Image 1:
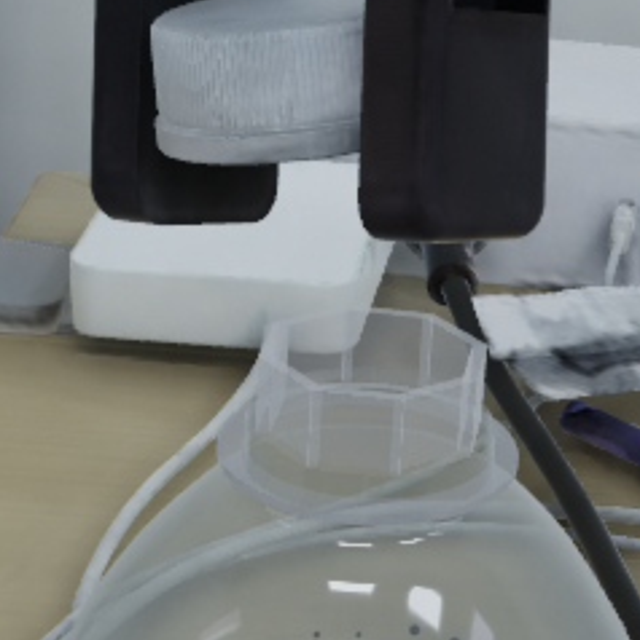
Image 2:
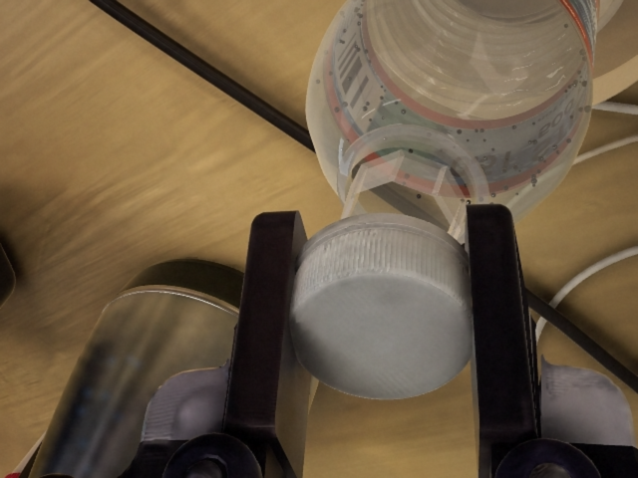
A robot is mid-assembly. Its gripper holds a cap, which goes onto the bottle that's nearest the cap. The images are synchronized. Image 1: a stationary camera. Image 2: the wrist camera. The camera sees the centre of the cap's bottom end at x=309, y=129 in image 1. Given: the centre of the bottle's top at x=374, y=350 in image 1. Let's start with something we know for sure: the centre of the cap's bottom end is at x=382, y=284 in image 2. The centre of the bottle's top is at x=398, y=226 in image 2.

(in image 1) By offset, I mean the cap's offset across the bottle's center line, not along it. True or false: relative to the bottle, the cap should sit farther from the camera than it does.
True
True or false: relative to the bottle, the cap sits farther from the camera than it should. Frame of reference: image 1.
False
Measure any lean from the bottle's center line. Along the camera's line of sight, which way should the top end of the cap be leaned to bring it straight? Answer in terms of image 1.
Toward the camera
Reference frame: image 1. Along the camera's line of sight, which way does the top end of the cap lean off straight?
Away from the camera
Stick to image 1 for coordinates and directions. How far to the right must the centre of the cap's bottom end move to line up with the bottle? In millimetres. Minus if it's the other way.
7.5
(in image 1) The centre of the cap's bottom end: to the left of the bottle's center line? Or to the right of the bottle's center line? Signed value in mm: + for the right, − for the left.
-7.5
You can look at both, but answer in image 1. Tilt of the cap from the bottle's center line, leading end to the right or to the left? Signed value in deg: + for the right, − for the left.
10
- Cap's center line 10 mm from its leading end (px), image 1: x=296, y=26
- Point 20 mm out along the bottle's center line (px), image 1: x=385, y=164
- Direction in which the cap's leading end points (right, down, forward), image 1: [0.10, 0.97, 0.23]
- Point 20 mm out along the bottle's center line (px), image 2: x=371, y=298
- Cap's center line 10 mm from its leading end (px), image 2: x=380, y=331
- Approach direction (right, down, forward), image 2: [0.30, -0.62, 0.73]
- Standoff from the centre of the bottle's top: 24.7 mm
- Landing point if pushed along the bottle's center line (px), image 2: x=416, y=194
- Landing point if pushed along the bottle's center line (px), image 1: x=297, y=364
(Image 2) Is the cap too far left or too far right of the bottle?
right
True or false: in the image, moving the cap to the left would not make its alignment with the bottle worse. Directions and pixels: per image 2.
True
